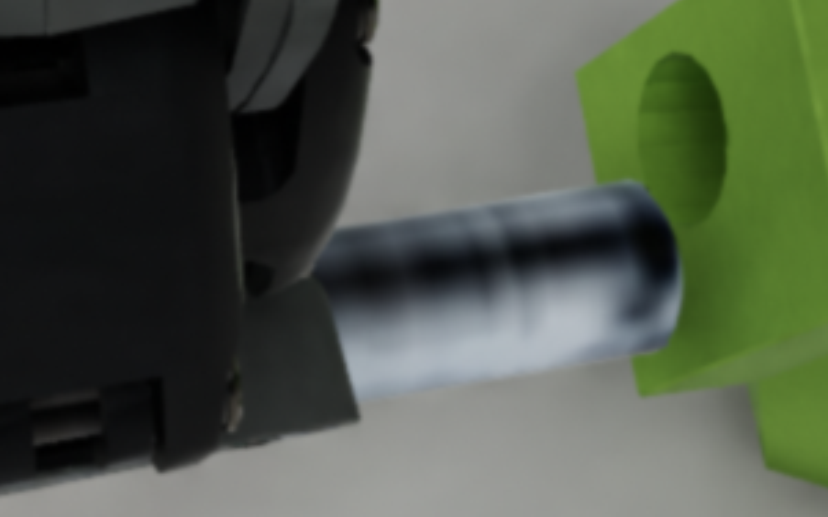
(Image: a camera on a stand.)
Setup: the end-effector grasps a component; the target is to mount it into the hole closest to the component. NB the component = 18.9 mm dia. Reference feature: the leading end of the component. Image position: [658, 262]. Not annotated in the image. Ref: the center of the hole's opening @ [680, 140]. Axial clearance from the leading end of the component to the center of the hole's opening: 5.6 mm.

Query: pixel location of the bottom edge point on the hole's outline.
[688, 228]

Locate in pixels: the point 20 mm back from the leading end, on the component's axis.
[487, 291]

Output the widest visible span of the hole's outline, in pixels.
174

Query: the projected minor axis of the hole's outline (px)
89

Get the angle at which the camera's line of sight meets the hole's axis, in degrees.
59

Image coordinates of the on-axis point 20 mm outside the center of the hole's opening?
[521, 151]

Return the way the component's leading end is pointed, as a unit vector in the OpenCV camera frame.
[0.92, -0.14, 0.37]

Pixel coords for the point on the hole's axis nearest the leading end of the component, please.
[637, 143]

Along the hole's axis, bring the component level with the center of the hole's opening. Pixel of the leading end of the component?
[702, 258]

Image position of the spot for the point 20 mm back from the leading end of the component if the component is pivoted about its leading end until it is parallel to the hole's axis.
[495, 280]

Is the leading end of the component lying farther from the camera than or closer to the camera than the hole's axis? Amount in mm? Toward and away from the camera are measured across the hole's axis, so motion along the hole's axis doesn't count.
2.3 mm closer

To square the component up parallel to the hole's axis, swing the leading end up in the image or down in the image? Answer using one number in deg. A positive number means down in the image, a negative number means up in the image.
4

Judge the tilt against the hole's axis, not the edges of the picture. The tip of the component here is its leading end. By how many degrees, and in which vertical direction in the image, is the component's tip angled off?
4° up

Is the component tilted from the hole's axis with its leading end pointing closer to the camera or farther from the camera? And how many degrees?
8 deg closer

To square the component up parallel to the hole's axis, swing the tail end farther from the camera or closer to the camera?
Closer
